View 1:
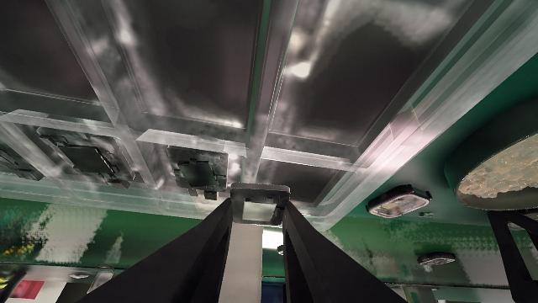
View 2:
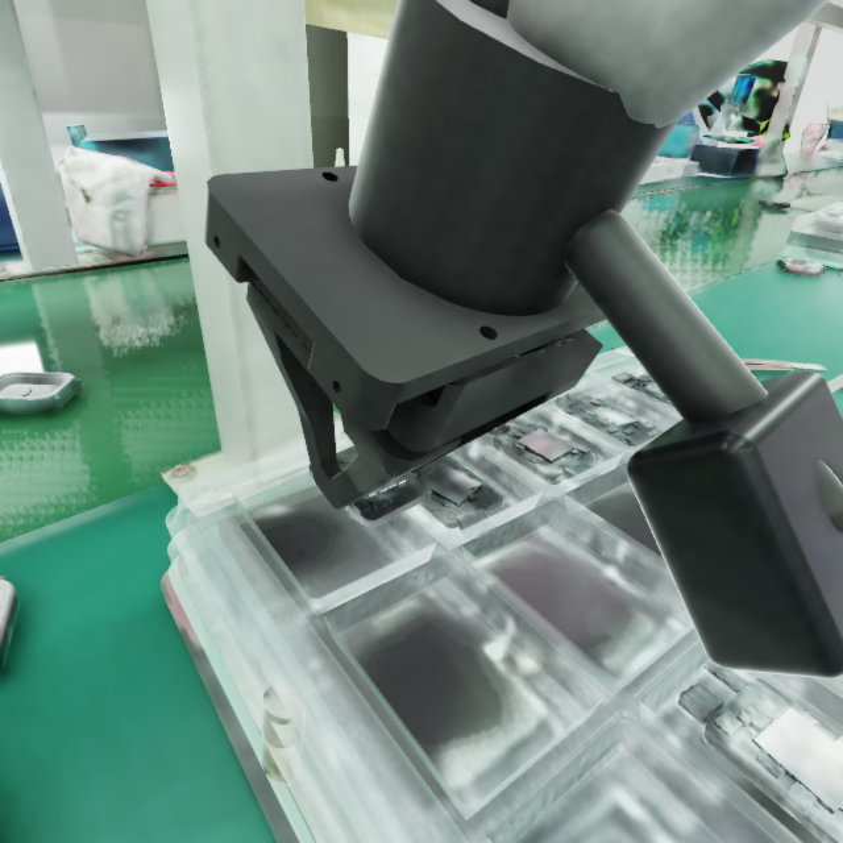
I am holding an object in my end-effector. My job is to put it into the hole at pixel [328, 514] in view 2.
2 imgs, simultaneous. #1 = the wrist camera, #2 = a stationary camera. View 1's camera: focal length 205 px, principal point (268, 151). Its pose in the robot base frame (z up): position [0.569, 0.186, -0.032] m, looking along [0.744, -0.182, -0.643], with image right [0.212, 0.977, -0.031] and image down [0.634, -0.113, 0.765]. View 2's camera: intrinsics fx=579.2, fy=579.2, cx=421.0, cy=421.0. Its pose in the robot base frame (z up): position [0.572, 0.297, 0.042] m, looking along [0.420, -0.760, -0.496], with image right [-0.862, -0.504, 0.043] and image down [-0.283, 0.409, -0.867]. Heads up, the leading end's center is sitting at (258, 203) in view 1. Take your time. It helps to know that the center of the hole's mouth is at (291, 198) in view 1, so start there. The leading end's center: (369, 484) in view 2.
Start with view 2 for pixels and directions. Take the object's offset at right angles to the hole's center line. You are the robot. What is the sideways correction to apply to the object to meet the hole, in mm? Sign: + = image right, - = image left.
-14.6 mm

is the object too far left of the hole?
no

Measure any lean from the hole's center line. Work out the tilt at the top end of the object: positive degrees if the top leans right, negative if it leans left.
+2°

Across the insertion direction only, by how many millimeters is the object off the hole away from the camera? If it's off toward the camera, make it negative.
+11.1 mm

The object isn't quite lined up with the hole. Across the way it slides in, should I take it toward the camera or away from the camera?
toward

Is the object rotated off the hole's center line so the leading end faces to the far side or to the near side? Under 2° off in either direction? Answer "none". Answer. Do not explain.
Far side

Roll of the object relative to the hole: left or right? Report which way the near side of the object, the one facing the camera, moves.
Right

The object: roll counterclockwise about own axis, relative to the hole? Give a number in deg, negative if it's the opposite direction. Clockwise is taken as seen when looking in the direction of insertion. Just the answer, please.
6
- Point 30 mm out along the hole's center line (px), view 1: (294, 257)
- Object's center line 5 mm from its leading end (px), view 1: (258, 212)
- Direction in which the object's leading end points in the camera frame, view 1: [0.02, -0.72, 0.69]
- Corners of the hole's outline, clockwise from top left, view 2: (229, 489), (339, 452), (436, 541), (311, 600)
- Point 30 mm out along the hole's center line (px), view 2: (324, 440)
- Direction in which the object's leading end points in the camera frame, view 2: [-0.08, 0.84, 0.54]
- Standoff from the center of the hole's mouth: 4.0 mm
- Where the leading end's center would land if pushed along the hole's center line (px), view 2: (369, 493)
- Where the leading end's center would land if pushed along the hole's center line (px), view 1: (259, 197)

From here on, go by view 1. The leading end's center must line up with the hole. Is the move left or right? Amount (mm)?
Right, 18.3 mm

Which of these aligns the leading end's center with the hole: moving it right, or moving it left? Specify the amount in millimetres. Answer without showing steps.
Right, 18.3 mm

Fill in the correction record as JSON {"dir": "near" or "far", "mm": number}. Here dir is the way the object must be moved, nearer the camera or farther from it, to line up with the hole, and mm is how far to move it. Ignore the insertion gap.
{"dir": "far", "mm": 1.4}

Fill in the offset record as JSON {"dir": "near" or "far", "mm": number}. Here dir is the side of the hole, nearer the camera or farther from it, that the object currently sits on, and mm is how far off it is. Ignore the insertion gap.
{"dir": "near", "mm": 1.4}
